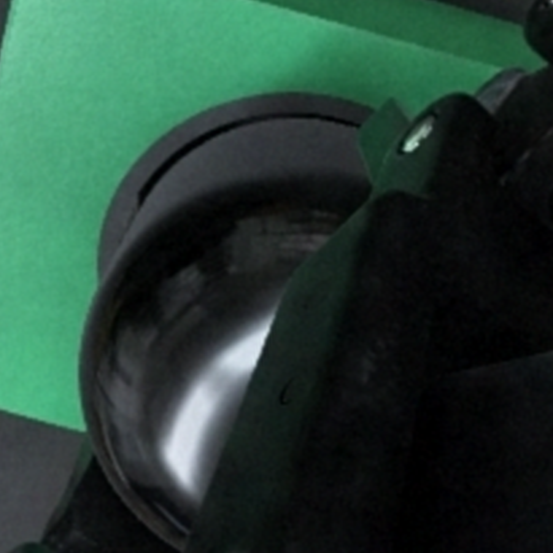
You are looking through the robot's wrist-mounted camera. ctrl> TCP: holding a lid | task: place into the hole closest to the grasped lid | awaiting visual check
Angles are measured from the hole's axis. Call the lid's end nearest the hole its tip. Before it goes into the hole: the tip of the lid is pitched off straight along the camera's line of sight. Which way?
Away from the lens

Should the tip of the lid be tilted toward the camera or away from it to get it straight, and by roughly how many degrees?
Toward the camera, 10°

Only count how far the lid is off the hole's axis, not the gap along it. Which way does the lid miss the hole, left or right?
right
